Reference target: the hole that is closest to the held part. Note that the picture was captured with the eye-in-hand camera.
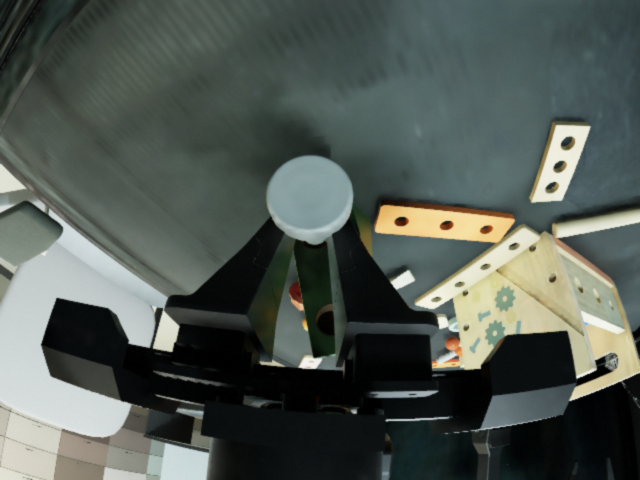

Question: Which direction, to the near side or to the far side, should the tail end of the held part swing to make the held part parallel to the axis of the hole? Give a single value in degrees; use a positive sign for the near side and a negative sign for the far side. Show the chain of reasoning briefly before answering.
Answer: If it were straight, the held part would be seen about 23° from end-on
It's seen about 16° from end-on
Its tail end leans 23 - 16 = 7° to the near side, so its leading end points to the far side
Answer: -7

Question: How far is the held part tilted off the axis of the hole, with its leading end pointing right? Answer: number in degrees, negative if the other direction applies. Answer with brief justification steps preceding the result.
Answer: Leading end at [314, 232]
50 mm back along its center line: [309, 195]
If it were straight, that would be at [312, 181]
The difference has a component of 3.7 px left
At about 2.6 px/mm, that's 3.7 / 2.6 = 1.4 mm
Its tail end leans asin(1.4 / 50) = 2° that way, so its leading end points right
Answer: +2
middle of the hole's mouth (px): [314, 234]
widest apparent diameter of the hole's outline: 30 px
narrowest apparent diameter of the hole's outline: 27 px
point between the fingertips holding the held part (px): [316, 199]
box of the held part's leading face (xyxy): [301, 219, 328, 244]
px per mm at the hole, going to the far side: 1.7
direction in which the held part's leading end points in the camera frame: [0.03, 0.26, 0.97]
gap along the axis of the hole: 2.6 mm
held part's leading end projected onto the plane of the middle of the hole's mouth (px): [315, 234]
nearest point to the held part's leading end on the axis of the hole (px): [314, 232]
